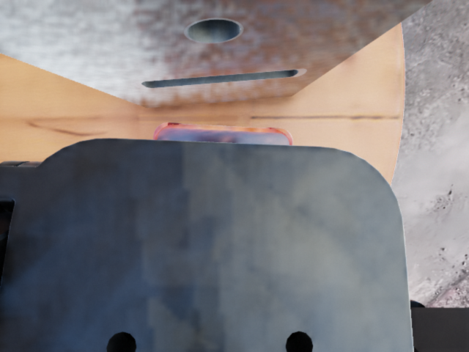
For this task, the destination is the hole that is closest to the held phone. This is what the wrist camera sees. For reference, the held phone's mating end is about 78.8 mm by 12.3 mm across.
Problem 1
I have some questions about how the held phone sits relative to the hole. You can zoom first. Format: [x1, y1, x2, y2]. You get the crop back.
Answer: [120, 0, 390, 270]
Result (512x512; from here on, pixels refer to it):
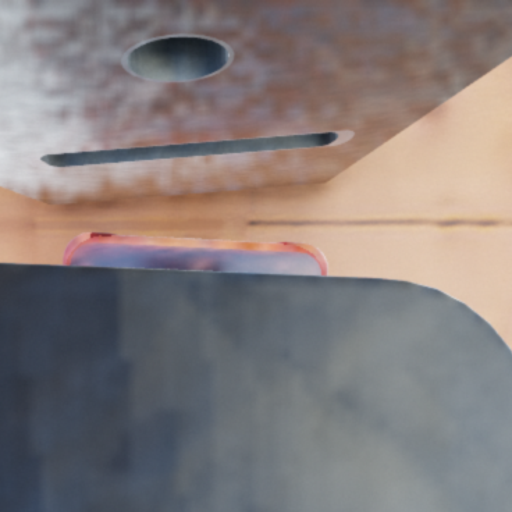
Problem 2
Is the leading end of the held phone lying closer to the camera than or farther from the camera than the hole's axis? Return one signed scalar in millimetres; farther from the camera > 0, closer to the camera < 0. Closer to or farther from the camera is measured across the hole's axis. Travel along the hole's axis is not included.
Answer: 5.0
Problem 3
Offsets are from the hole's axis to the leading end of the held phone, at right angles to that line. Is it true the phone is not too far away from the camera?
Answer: No
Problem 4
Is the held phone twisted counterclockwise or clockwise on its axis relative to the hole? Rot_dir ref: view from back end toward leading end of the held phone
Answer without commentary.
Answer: Clockwise
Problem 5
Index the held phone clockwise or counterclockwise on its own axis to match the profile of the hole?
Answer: Counterclockwise
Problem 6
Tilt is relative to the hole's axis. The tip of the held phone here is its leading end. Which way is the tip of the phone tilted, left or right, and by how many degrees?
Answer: Right, 7 degrees
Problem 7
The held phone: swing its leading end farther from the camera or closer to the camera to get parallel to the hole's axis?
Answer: Closer
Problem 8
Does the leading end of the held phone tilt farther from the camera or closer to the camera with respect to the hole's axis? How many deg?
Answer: Farther, 2 deg
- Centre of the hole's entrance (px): [190, 150]
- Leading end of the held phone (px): [199, 237]
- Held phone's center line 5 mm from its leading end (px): [198, 254]
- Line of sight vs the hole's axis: 77 deg
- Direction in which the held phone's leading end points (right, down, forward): [0.05, -0.99, -0.11]
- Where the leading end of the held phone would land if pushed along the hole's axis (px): [192, 154]
